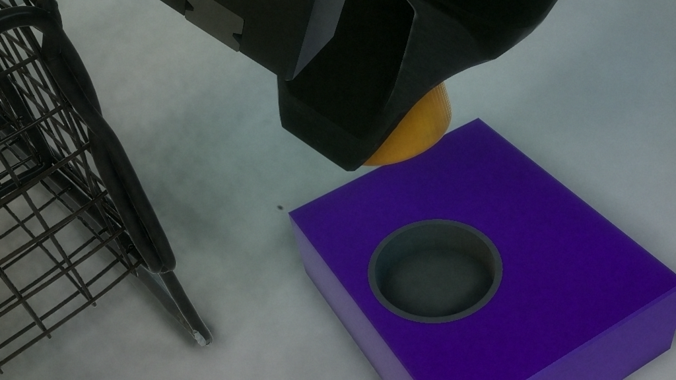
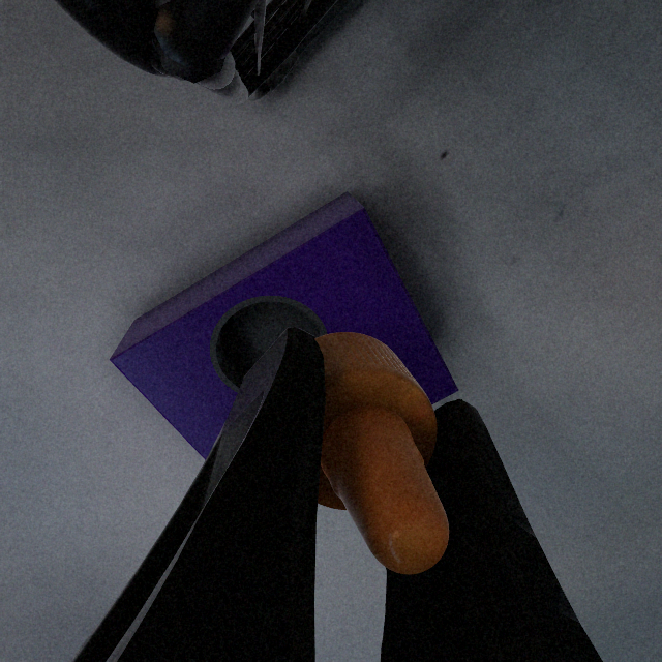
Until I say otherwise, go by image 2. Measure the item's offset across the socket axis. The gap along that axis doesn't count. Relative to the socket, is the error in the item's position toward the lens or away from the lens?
Toward the lens
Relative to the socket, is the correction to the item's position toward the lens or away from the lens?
Away from the lens
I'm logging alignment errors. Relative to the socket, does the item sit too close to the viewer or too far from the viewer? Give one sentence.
It sits too close to the viewer.
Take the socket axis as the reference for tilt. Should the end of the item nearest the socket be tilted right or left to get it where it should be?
right
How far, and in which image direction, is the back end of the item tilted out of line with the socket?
5° to the right
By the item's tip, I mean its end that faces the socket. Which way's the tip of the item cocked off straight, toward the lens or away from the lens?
Away
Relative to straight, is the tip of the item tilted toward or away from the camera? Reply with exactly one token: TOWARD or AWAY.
AWAY
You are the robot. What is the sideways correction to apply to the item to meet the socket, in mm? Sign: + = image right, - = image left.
-15.8 mm
